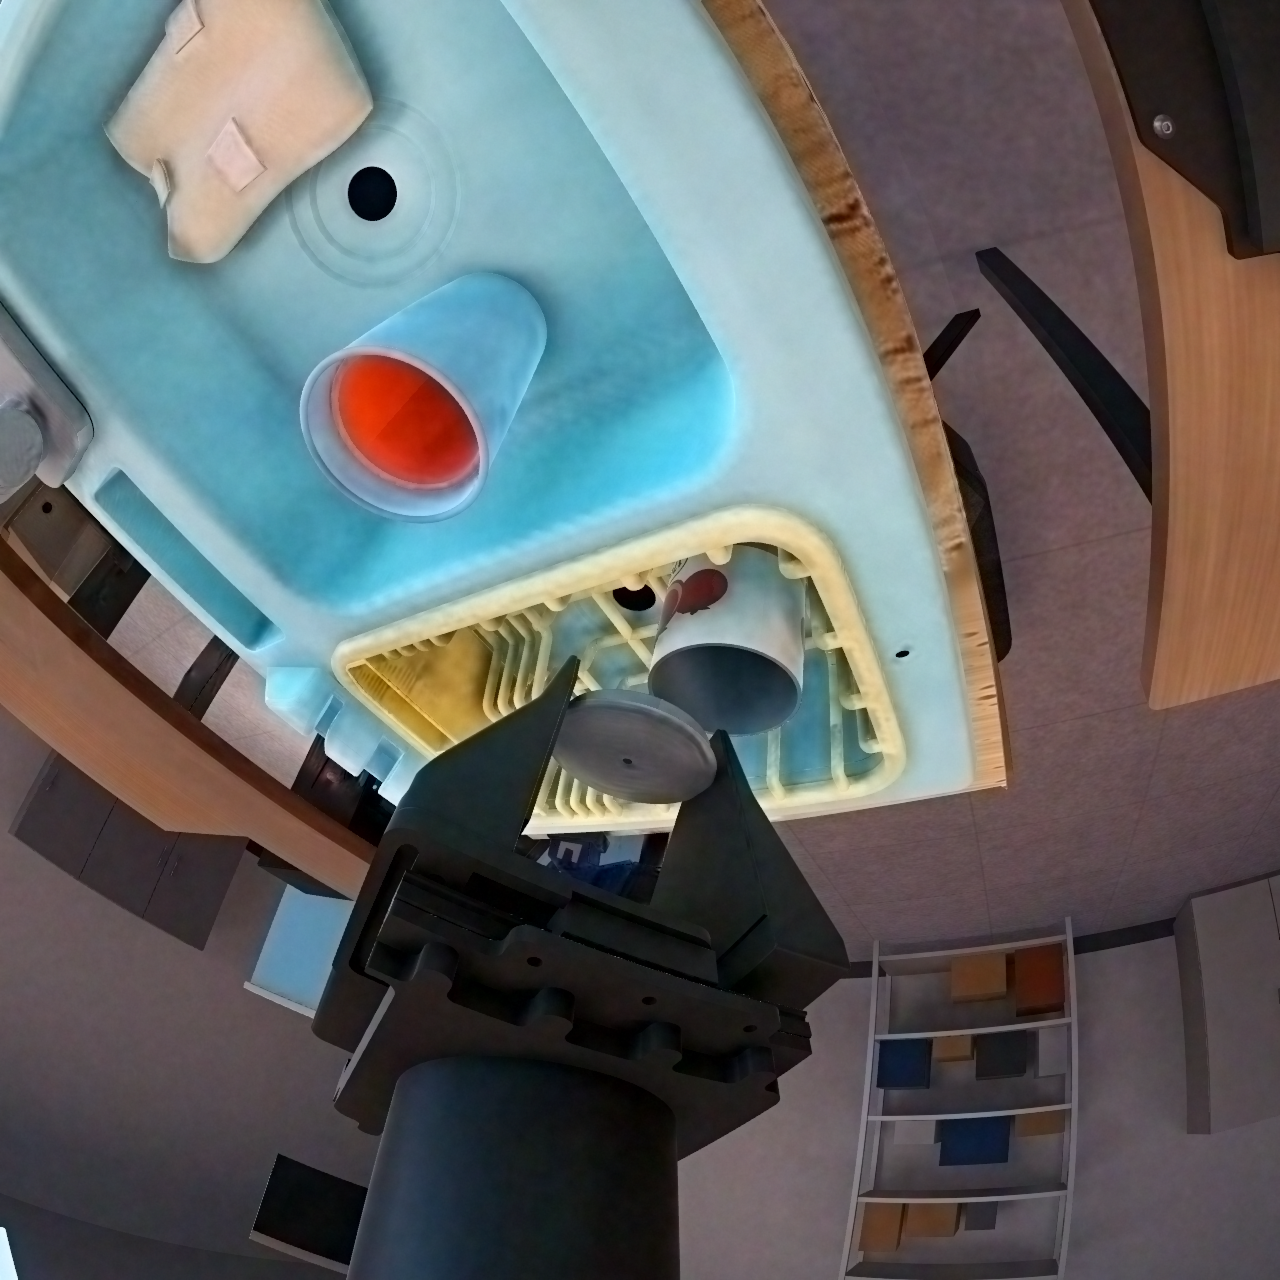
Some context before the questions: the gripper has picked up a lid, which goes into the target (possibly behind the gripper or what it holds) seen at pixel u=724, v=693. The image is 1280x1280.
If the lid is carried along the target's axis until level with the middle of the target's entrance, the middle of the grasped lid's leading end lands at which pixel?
[647, 680]

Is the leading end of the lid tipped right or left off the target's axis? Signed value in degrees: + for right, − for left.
3

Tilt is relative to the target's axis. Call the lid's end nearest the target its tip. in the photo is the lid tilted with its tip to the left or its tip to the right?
right

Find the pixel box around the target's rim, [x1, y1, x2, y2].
[651, 645, 797, 733]

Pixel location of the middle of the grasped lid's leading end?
[634, 738]

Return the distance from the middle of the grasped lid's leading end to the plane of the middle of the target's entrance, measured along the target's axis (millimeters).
19.5 mm

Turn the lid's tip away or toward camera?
toward

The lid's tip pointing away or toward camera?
away

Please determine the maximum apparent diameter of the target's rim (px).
147 px

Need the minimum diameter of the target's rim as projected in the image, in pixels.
88 px

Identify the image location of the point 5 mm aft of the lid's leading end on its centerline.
[630, 753]

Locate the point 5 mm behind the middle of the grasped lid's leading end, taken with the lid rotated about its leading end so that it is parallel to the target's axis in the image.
[631, 753]

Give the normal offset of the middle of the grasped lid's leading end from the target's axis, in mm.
22.2 mm
